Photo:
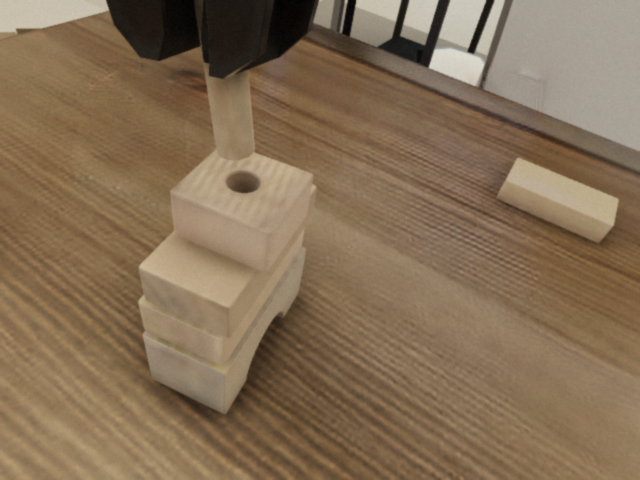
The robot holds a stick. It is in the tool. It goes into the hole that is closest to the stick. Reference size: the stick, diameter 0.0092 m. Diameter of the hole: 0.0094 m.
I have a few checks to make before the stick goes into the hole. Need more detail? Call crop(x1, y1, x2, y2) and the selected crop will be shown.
crop(130, 40, 340, 250)
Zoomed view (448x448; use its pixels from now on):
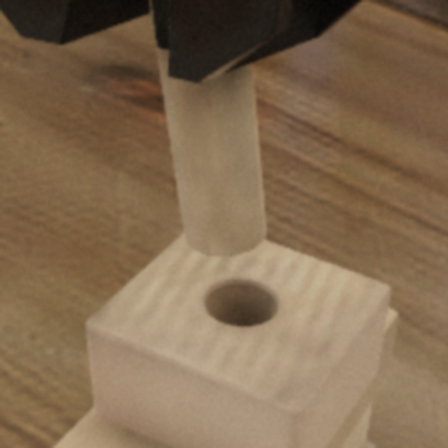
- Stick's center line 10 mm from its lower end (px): (216, 155)
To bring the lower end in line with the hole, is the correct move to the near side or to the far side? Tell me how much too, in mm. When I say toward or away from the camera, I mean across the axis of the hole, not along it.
9 mm to the far side
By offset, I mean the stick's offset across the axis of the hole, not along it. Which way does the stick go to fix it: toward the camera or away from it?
Away from the camera, 9 mm.
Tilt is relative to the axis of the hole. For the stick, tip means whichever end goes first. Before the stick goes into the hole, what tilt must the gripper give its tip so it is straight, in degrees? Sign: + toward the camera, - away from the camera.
-3°
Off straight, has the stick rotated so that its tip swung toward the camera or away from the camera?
Toward the camera
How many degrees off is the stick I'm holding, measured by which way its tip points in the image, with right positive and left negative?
7°
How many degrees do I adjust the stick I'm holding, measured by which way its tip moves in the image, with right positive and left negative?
-7°
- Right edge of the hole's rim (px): (278, 302)
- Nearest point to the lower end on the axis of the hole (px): (244, 195)
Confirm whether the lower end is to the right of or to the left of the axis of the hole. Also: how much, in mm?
2 mm left
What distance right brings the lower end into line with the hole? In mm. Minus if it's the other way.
2
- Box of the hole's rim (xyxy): [205, 278, 278, 323]
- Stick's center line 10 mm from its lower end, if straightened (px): (227, 157)
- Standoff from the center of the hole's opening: 16 mm
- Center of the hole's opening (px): (241, 300)
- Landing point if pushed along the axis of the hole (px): (224, 342)
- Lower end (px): (226, 235)
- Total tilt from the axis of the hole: 7 deg
